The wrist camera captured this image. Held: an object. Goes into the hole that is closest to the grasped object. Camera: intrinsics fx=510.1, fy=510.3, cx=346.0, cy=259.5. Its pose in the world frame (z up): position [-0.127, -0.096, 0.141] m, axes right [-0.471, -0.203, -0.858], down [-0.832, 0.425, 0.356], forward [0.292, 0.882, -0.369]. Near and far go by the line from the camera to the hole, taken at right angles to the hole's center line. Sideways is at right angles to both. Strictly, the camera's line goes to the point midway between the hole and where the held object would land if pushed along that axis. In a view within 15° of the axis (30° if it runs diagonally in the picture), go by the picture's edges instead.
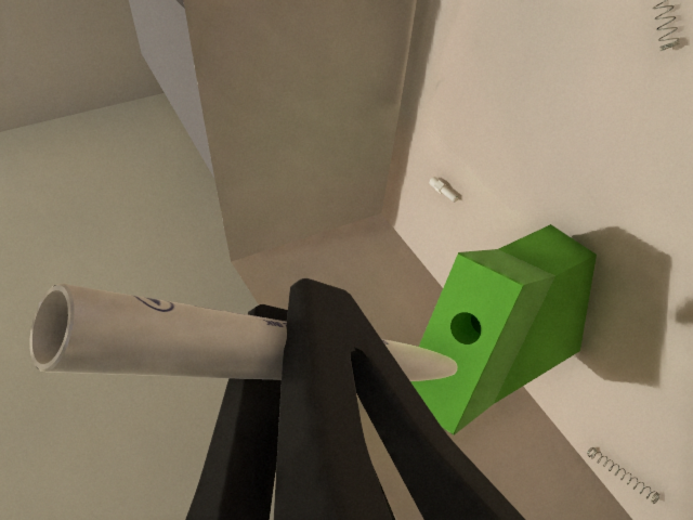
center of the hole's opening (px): [465, 328]
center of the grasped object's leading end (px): [450, 367]
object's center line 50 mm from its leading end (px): [340, 356]
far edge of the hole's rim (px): [452, 334]
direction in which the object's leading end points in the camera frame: [0.60, 0.21, 0.77]
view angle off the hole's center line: 25°
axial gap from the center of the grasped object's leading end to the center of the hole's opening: 13 mm
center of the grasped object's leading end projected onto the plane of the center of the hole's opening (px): [468, 357]
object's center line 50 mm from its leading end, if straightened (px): [344, 422]

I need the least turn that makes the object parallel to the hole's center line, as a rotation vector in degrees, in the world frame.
[-6, -11, -8]

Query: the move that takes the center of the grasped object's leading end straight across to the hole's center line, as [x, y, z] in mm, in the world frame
[7.7, -3.3, -2.4]

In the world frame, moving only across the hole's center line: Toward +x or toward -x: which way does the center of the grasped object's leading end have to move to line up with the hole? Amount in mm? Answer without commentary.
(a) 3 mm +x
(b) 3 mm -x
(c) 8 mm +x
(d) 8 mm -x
c

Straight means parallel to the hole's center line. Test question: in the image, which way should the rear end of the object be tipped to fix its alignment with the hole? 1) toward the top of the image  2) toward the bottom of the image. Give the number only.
2
